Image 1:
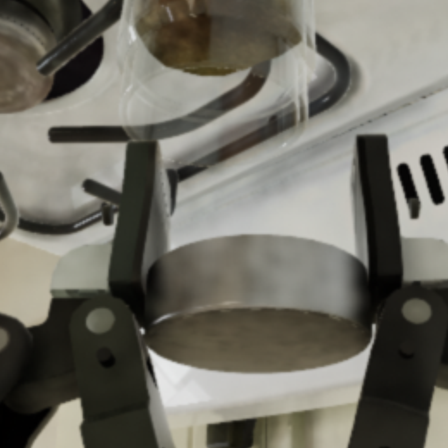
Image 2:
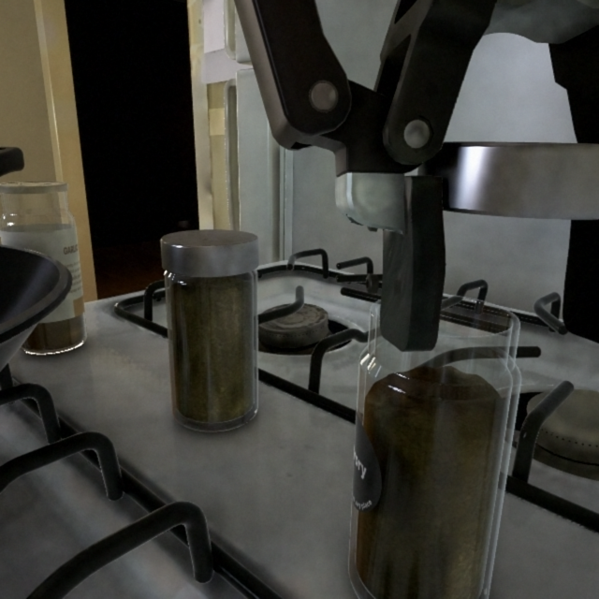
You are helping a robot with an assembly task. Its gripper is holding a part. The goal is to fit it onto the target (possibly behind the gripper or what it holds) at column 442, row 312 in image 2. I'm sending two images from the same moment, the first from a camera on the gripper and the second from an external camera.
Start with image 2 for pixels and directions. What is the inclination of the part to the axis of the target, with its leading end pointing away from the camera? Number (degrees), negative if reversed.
-1.2
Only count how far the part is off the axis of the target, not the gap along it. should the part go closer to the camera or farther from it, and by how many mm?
farther from the camera, 8 mm
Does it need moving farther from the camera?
Yes.
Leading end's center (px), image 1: [257, 280]
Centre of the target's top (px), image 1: [212, 120]
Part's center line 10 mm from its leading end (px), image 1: [257, 327]
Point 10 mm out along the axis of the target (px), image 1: [210, 163]
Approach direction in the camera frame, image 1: [0.00, -0.90, 0.44]
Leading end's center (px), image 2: [514, 208]
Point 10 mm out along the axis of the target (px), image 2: [446, 276]
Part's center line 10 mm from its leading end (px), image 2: [520, 163]
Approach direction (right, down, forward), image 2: [-0.02, 0.96, 0.29]
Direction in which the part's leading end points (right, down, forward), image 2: [-0.02, 0.96, 0.27]
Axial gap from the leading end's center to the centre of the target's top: 30 mm
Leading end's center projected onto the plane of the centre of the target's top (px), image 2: [498, 329]
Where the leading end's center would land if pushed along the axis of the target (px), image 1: [258, 154]
